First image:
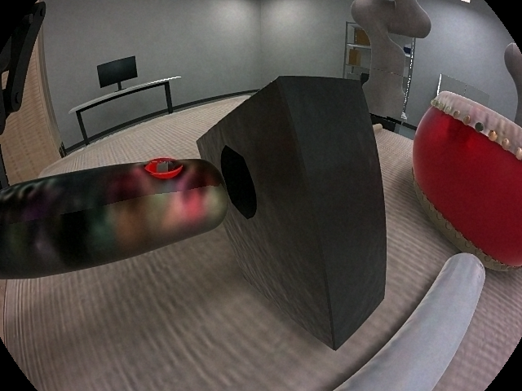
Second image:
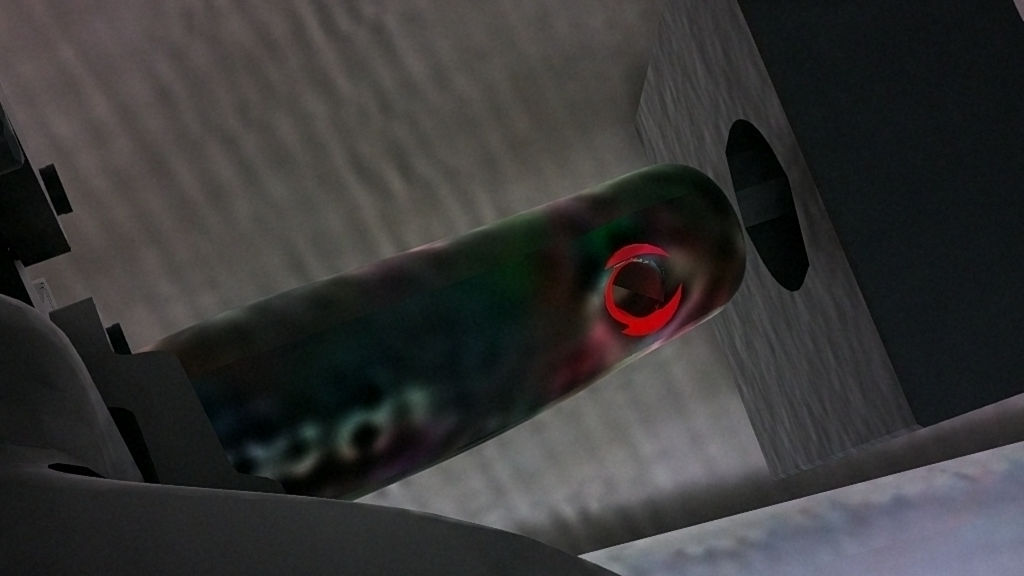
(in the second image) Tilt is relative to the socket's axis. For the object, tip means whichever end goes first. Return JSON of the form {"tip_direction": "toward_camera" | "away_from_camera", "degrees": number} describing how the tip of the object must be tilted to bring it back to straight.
{"tip_direction": "toward_camera", "degrees": 9}

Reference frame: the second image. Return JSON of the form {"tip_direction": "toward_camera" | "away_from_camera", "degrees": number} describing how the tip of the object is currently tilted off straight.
{"tip_direction": "away_from_camera", "degrees": 9}

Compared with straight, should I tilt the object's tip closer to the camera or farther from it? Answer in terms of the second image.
Closer to the camera.

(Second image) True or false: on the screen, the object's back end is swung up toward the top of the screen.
False

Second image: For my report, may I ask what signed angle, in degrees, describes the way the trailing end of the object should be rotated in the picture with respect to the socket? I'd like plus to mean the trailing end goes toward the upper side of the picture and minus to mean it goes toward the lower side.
+6°

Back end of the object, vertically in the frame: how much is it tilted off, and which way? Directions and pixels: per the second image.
6°, down
